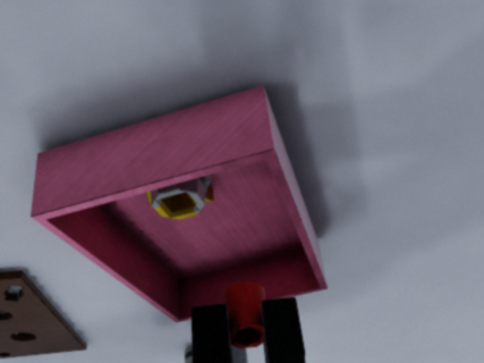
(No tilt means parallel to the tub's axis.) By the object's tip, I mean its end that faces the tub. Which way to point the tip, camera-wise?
Toward the camera.
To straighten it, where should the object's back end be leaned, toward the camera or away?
It should be leaned away from the camera.
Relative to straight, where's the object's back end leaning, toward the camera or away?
It's leaning toward the camera.
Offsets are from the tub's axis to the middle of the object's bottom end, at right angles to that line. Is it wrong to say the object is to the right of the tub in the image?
No
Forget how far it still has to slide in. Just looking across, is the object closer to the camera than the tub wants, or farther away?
closer
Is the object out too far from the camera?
No
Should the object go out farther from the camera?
Yes
